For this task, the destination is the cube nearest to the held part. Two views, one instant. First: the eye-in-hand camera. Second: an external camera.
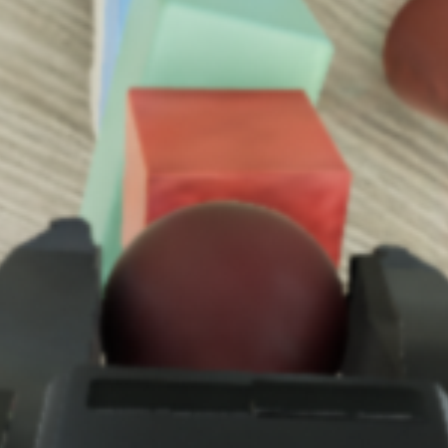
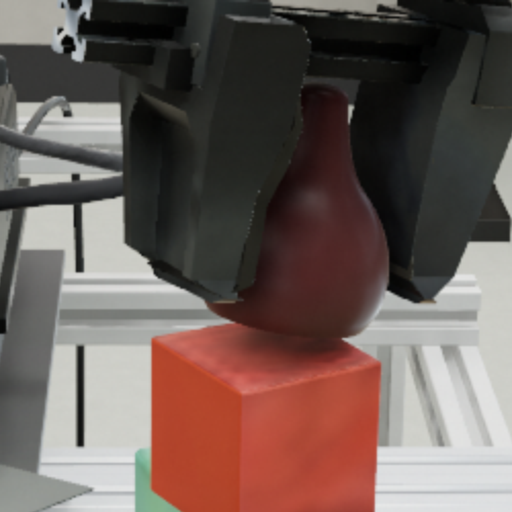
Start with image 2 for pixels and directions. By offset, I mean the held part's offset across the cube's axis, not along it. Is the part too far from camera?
Yes

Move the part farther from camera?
No

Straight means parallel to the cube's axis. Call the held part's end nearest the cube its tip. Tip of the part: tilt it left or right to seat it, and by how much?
Right by 8°

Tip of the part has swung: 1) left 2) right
1

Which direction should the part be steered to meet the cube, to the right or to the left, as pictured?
It should be steered to the left.

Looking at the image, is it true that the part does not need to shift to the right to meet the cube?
Yes

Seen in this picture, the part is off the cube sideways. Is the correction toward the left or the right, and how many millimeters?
Toward the left, 3.0 mm

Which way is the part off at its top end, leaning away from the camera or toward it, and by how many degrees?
Away from the camera, 7°

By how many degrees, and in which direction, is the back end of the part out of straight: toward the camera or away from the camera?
7°, away from the camera
